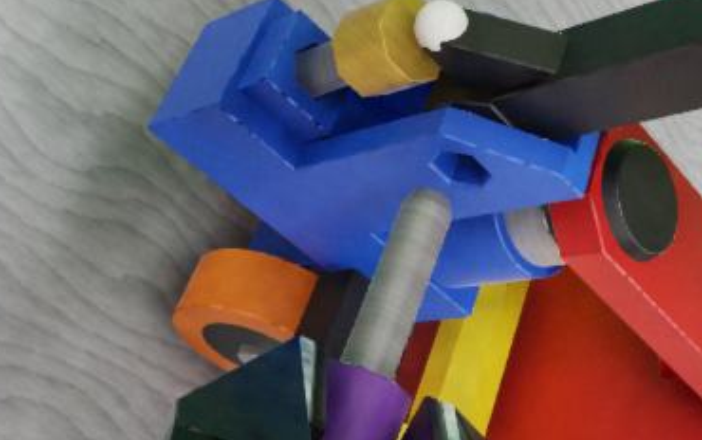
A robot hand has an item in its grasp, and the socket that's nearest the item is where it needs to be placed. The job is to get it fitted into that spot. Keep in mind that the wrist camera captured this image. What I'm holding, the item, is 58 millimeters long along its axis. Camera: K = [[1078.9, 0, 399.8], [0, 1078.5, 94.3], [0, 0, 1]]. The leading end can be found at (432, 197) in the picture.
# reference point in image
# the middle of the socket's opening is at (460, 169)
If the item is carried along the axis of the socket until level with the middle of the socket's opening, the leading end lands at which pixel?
(445, 163)
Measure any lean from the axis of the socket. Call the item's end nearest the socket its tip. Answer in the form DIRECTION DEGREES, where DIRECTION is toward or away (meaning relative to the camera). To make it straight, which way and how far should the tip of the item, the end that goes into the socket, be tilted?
away 6.2
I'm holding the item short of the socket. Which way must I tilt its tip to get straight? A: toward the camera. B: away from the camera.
B
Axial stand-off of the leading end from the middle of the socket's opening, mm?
6.6 mm
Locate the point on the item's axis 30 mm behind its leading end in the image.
(363, 378)
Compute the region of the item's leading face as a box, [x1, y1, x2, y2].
[410, 185, 454, 208]
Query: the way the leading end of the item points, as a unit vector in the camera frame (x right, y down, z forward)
[0.34, -0.82, 0.46]
